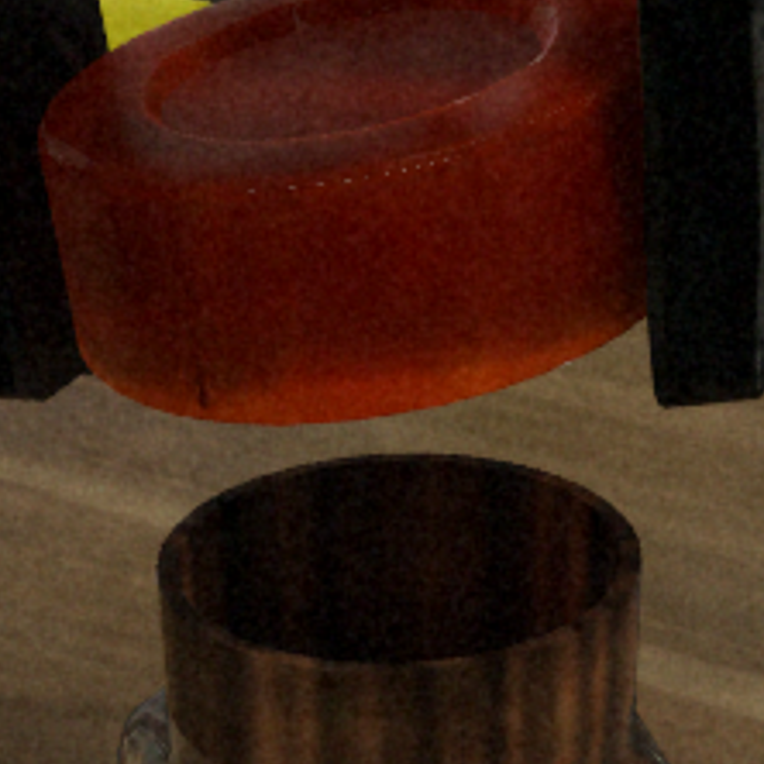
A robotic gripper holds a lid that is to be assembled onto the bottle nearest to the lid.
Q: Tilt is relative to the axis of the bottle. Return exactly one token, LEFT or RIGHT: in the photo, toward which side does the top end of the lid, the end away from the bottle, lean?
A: LEFT

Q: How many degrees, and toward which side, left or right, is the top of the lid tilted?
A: 7 degrees, left

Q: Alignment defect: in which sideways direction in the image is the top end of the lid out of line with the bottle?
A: Left

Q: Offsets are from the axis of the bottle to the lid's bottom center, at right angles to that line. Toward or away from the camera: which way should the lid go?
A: Away from the camera

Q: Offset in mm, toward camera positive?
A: 1.6 mm

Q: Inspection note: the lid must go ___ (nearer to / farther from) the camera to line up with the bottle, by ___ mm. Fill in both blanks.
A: Farther from, 1.6 mm

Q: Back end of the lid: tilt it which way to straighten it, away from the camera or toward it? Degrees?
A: Away from the camera, 3°

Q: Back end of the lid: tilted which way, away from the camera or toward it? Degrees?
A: Toward the camera, 3°

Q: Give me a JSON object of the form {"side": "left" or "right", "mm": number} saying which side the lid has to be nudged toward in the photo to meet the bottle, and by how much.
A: {"side": "right", "mm": 0.7}

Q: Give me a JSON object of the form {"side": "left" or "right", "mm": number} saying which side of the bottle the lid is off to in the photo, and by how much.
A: {"side": "left", "mm": 0.7}

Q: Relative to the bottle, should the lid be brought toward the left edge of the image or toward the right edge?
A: It should be brought toward the right edge.
